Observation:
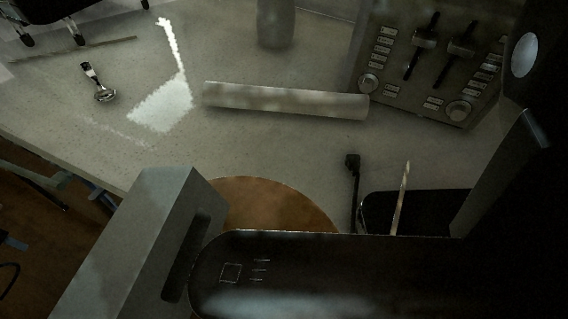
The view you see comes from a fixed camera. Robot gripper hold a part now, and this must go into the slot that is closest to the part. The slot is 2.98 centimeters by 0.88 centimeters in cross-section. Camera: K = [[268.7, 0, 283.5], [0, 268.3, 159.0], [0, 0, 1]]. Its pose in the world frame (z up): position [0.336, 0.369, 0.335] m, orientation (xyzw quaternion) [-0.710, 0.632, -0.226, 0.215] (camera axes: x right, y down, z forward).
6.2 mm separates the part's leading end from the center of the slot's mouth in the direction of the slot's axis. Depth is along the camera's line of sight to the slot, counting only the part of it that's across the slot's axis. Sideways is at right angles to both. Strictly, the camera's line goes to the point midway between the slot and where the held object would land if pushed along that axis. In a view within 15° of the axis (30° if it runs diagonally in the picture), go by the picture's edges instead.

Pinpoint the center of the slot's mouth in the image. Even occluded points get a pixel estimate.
(188, 252)

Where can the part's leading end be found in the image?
(195, 268)

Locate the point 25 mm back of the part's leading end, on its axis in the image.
(264, 275)

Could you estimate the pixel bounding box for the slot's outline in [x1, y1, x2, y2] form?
[157, 204, 212, 305]

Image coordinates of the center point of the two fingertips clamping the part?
(526, 312)

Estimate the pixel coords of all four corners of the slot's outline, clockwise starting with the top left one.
(198, 204), (212, 216), (177, 305), (157, 298)

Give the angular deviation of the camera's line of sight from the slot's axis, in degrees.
48.5°

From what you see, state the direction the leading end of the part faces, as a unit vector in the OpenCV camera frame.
[-0.87, 0.13, 0.48]

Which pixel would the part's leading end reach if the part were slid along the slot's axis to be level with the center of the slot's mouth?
(179, 266)

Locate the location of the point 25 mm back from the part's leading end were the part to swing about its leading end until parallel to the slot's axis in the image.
(269, 278)

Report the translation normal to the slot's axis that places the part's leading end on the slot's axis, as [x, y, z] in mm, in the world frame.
[5.0, -1.0, -1.1]

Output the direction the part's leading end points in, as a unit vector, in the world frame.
[0.10, 0.86, -0.51]

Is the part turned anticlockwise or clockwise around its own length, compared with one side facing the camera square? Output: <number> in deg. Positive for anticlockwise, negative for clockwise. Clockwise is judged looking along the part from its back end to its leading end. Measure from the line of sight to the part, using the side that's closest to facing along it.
-14.3

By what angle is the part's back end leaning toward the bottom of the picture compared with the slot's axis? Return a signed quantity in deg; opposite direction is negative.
-1.5

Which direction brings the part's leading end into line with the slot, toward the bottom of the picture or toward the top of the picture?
up

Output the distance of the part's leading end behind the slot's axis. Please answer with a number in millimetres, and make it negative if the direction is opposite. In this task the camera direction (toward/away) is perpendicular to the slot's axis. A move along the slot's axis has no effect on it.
-2.5

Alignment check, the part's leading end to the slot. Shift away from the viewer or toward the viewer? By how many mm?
away, 2.5 mm

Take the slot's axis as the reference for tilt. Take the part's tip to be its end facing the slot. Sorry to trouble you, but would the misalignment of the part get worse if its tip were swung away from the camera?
Yes
